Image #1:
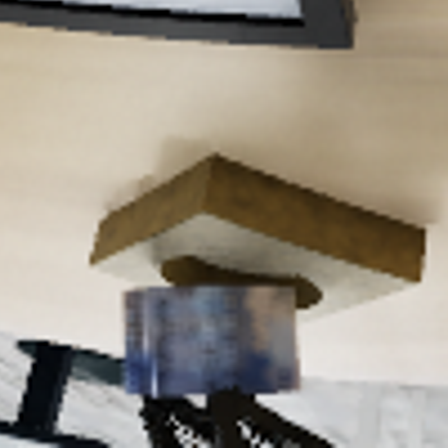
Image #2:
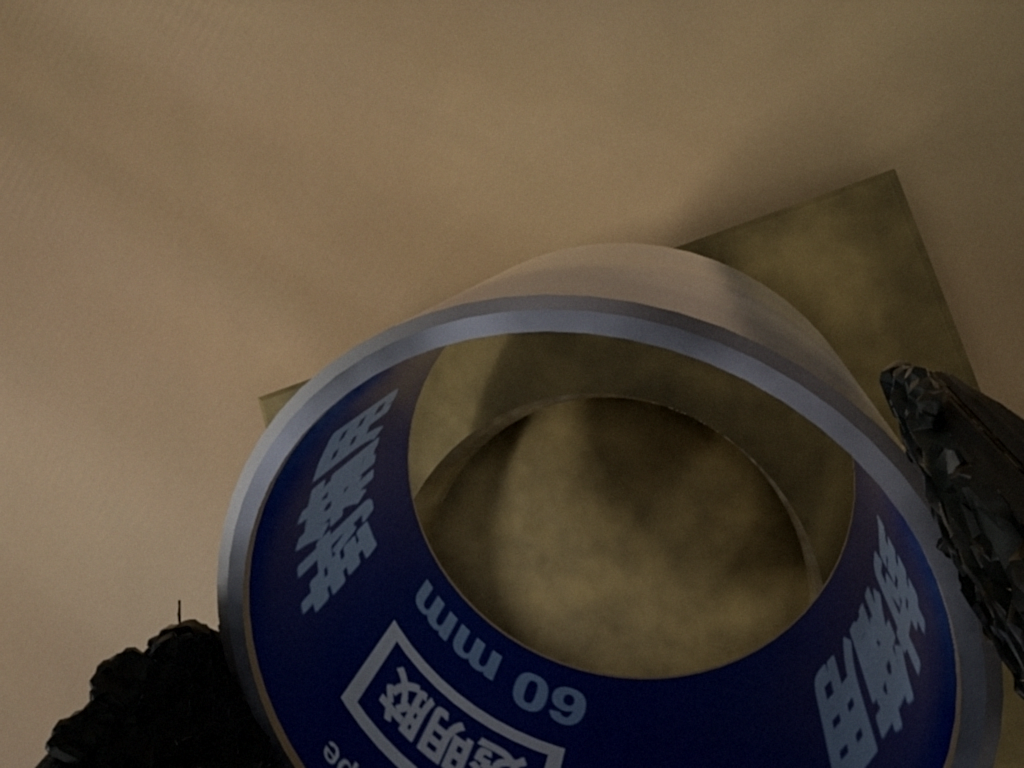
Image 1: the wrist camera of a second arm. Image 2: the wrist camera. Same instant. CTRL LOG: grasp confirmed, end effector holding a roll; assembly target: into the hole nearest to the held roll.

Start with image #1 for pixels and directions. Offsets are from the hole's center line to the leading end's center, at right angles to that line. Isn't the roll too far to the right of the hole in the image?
No
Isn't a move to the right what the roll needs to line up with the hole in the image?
Yes
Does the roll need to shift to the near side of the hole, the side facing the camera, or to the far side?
far
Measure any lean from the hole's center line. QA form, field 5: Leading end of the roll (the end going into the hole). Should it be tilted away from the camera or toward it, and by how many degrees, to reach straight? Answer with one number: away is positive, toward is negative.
13°
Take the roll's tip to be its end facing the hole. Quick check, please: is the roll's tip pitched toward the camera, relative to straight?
Yes
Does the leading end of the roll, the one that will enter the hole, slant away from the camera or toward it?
toward
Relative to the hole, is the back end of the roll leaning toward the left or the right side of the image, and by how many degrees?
Toward the right side, 13 degrees
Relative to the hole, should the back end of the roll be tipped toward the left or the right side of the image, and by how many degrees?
Toward the left side, 13 degrees
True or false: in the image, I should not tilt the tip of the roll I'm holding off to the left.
True
